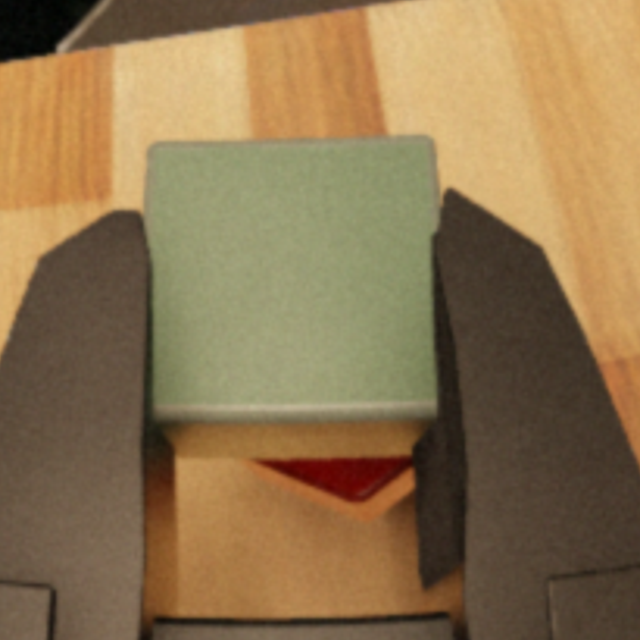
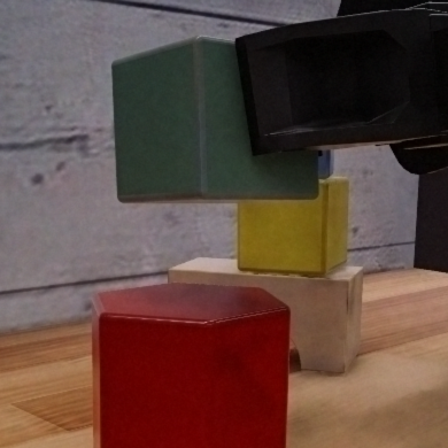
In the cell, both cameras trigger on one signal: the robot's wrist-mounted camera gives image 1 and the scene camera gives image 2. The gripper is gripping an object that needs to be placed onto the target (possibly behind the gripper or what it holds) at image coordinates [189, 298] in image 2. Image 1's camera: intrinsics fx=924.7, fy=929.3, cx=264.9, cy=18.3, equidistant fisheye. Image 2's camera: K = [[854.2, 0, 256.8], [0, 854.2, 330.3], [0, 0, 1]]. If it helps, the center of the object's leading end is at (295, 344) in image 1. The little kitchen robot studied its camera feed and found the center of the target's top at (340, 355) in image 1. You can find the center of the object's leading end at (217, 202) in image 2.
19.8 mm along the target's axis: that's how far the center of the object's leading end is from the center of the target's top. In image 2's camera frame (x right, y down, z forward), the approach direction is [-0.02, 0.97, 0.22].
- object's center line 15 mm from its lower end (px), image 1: (291, 309)
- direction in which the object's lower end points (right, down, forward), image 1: [0.06, 0.56, 0.82]
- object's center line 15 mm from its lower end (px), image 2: (215, 124)
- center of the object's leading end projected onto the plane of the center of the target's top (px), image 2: (216, 299)
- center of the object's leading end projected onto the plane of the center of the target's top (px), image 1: (312, 382)
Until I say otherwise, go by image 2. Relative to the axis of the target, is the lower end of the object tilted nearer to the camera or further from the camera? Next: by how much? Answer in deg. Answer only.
6 degrees nearer
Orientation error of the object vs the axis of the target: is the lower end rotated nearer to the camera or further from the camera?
nearer
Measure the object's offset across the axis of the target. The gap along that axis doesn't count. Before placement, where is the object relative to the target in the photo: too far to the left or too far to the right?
It's too far to the right.
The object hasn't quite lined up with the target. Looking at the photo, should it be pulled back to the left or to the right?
It should be pulled back to the left.
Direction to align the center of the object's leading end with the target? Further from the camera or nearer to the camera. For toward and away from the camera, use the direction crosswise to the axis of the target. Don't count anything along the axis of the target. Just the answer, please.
further
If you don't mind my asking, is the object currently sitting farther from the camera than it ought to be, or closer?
closer
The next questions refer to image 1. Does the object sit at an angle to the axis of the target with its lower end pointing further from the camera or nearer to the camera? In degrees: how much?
4 degrees further
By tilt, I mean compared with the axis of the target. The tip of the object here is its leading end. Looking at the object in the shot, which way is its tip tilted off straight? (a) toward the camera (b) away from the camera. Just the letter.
b
